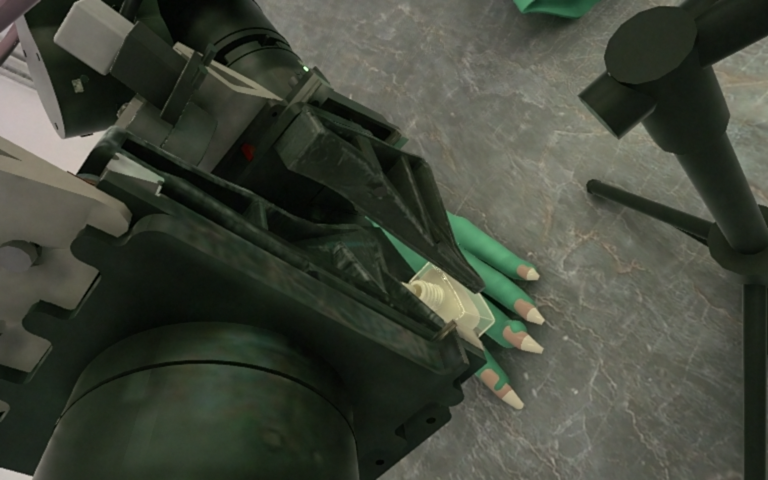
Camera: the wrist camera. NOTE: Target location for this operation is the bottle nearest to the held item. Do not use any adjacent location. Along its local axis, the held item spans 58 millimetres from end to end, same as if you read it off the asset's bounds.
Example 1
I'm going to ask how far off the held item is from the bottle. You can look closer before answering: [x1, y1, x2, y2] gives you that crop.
[360, 240, 460, 340]
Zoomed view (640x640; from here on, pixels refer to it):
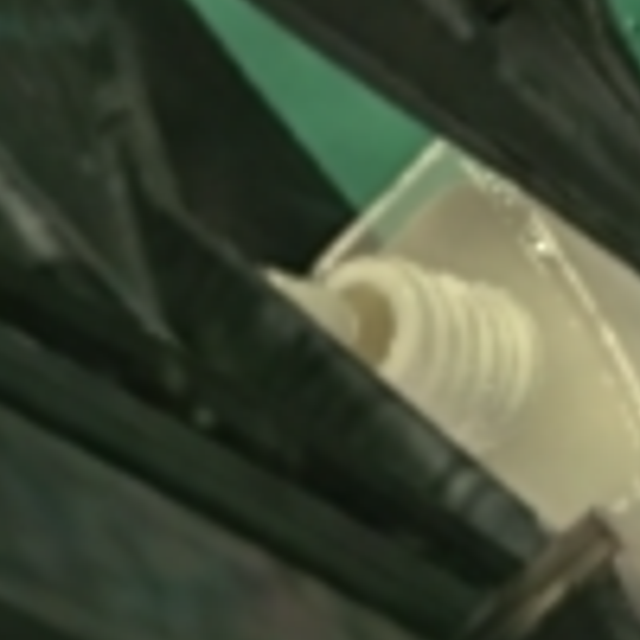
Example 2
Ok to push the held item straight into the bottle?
Yes. It's lined up and straight, so push it straight in.
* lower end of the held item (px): (348, 328)
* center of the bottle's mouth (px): (357, 329)
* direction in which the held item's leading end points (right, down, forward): [0.67, 0.30, 0.68]
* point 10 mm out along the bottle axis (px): (271, 297)
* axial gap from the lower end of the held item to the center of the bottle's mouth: 1.3 mm
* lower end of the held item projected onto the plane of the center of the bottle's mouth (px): (359, 332)
